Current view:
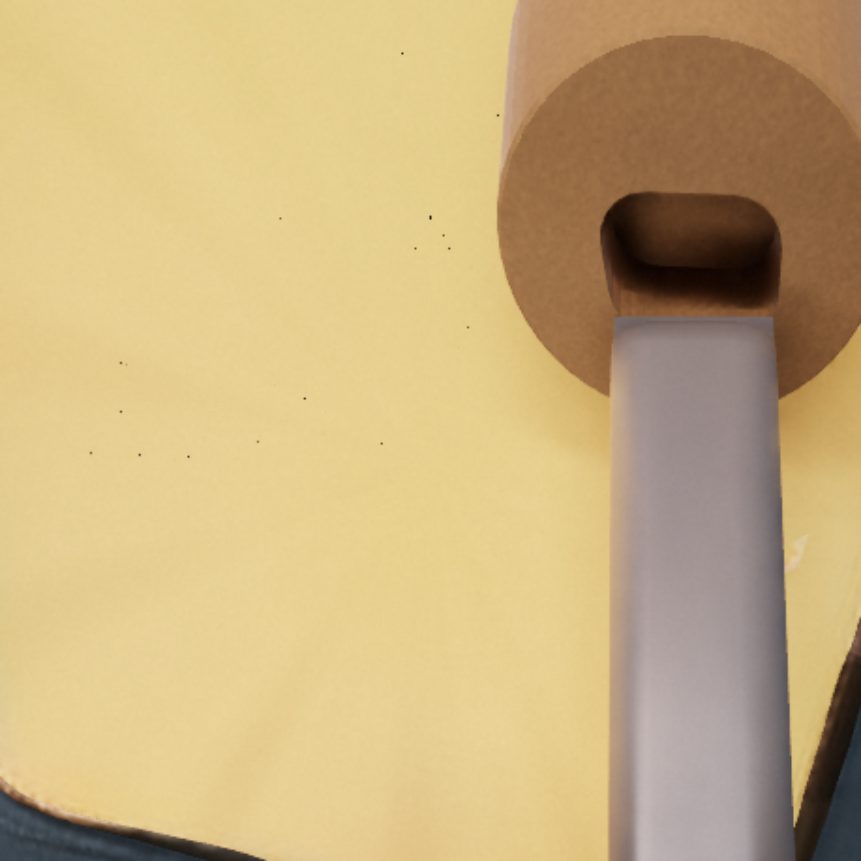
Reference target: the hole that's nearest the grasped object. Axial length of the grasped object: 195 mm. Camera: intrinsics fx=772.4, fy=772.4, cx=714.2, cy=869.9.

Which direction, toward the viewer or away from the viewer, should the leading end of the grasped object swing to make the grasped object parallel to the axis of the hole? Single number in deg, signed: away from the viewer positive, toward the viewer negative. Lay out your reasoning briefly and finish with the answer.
Leading end at (694, 316)
50 mm back along its center line: (697, 515)
If it were straight, that would be at (693, 507)
The difference has a component of 9.0 px away from the viewer
At about 3.12 px/mm, that's 9.0 / 3.12 = 2.9 mm
Its tail end leans asin(2.9 / 50) = 3° that way, so its leading end points toward the viewer
Answer: 3

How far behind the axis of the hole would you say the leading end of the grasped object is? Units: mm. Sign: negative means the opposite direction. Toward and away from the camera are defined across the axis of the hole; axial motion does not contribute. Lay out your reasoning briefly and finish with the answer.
Leading end at (694, 316), hole at (692, 271)
Gap along the axis ≈ 0.4 mm
Pushed straight in, it lands at (694, 314)
Its miss has a component of 43.5 px away from the viewer
Scale that way ≈ 4.27 px/mm
Offset = 43.5 / 4.27 = 10.2 mm
Answer: 10.2

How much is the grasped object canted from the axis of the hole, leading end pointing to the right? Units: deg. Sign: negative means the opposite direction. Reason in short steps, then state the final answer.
Leading end at (694, 316)
50 mm back along its center line: (697, 515)
If it were straight, that would be at (693, 507)
The difference has a component of 3.8 px to the right
At about 4.64 px/mm, that's 3.8 / 4.64 = 0.8 mm
Its tail end leans asin(0.8 / 50) = 1° that way, so its leading end points to the left
Answer: -1
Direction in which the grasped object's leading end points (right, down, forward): [-0.02, -0.99, 0.16]
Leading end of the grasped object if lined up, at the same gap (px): (692, 272)
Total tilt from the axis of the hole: 3°
